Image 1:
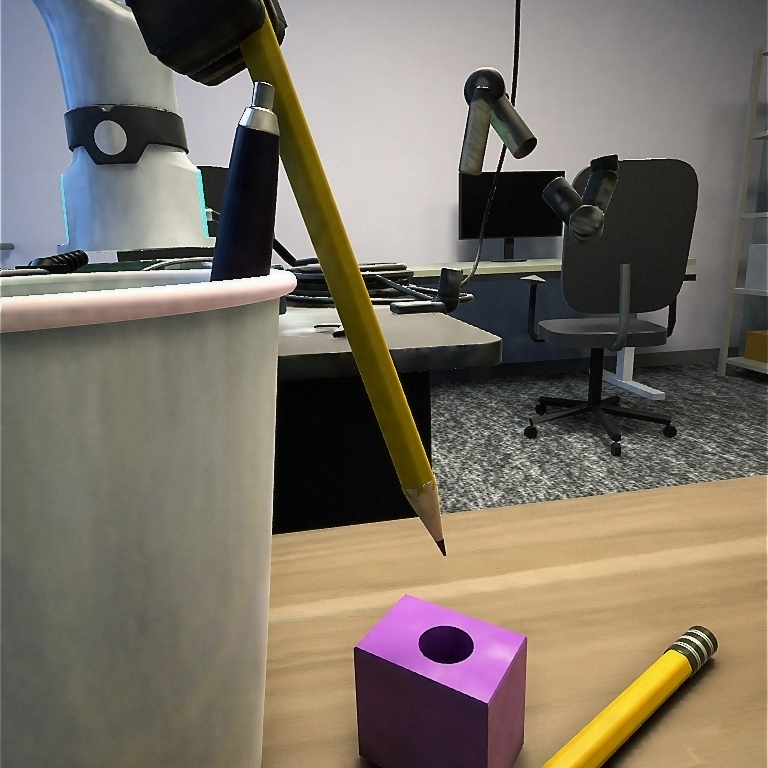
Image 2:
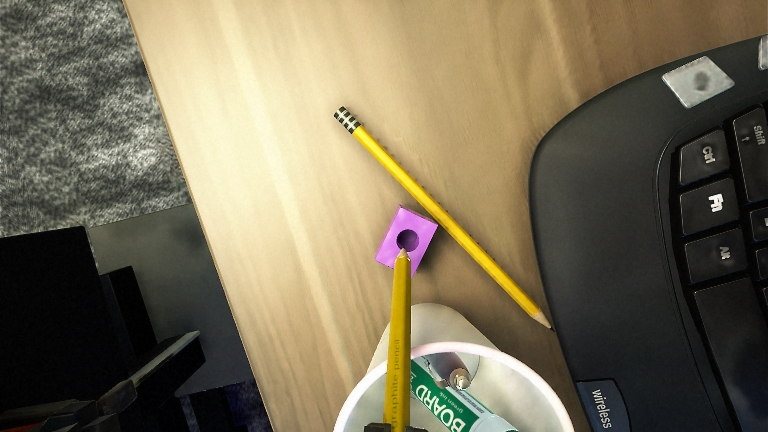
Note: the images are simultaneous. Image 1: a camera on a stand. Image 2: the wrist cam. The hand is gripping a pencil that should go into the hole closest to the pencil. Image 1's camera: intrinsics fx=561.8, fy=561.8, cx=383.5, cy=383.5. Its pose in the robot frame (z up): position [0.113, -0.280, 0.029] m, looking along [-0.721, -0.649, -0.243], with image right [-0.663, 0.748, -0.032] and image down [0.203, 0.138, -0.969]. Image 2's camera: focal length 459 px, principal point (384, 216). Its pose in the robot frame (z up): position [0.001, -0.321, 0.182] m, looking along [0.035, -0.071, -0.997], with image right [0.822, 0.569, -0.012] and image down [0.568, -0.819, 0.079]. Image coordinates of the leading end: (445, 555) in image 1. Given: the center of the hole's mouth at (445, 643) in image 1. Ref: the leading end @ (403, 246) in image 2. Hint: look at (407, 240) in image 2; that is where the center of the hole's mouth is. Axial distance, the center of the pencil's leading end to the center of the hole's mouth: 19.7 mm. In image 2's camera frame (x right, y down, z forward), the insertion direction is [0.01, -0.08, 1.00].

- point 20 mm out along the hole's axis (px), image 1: (445, 561)
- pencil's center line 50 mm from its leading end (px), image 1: (364, 334)
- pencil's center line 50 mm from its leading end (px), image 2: (401, 305)
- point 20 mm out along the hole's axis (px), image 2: (409, 246)
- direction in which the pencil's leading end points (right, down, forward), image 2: [0.06, -0.39, 0.92]
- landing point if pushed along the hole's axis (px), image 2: (402, 240)
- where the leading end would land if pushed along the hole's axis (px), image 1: (445, 635)

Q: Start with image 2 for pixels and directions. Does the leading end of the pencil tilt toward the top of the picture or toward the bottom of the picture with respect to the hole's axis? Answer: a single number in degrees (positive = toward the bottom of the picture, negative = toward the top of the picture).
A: -18.4

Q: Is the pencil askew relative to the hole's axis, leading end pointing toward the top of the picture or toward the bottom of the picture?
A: up

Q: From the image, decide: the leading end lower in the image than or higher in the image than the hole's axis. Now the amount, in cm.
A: lower, 0.01 cm

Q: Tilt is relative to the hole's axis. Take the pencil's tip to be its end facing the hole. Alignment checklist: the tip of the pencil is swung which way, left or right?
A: right

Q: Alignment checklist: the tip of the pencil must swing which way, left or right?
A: left

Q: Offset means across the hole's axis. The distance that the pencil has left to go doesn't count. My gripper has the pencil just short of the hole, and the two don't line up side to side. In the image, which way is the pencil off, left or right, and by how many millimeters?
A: Left, 2.8 mm

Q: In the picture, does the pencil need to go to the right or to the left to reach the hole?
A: It needs to go to the right.
